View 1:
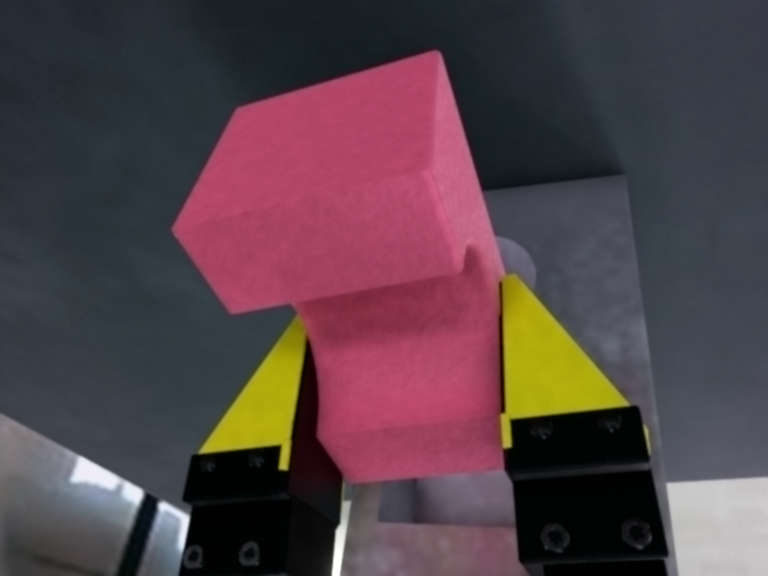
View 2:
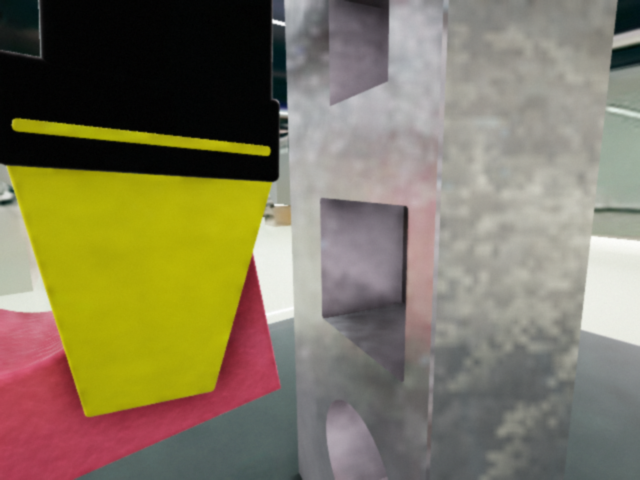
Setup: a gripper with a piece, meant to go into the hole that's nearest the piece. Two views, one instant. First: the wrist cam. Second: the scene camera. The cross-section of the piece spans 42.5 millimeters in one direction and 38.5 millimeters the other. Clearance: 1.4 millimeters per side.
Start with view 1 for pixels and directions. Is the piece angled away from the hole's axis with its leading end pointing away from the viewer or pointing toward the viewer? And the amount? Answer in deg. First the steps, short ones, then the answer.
If it were straight, the piece would be seen about 31° from end-on
It's seen about 40° from end-on
Its rear end leans 40 - 31 = 9° away from the viewer, so its leading end points toward the viewer
Final answer: 9° toward
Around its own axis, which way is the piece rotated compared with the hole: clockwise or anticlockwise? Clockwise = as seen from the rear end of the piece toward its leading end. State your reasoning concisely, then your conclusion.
Across its leading end, its midline runs from (358, 414) to (527, 393)
Matched to the hole, that would run from (359, 409) to (527, 399)
So it's rolled about 5° anticlockwise
Final answer: anticlockwise
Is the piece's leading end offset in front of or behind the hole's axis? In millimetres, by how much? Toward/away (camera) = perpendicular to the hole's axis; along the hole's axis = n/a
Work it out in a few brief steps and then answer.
View 1: leading end at (439, 404), hole at (463, 451)
View 2: leading end at (235, 280), hole at (354, 275)
Let g be the gap along the axis, d the offset away from view 1's camera, and s the offset to the right in view 1
s ≈ -0.4 mm
In view 1 it looks 12.4 mm out along the axis: 0.45 g + 0.89 d = 12.4
In view 2 it looks 28.8 mm out along the axis: 0.88 g - 0.08 d + 0.48 s = 28.8
Solving: g = 32.7 mm, d = -2.6 mm
Final answer: 2.6 mm in front
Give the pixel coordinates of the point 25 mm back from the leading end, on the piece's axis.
(408, 336)
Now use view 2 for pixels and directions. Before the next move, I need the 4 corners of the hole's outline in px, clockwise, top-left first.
(320, 197), (408, 206), (404, 384), (322, 317)
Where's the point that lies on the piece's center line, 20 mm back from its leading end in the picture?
(146, 305)
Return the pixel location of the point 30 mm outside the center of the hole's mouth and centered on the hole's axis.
(248, 290)
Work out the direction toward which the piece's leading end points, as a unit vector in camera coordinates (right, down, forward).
[0.87, -0.22, 0.44]
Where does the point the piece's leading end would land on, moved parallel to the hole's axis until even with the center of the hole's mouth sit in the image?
(353, 264)
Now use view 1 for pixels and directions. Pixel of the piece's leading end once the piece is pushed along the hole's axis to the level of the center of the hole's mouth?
(465, 461)
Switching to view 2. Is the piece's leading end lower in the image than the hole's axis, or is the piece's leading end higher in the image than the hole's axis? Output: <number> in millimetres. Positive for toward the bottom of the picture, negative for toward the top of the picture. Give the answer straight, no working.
-2.9
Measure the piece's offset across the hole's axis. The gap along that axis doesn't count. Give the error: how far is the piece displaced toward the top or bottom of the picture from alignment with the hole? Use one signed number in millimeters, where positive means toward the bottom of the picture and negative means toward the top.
-2.9 mm
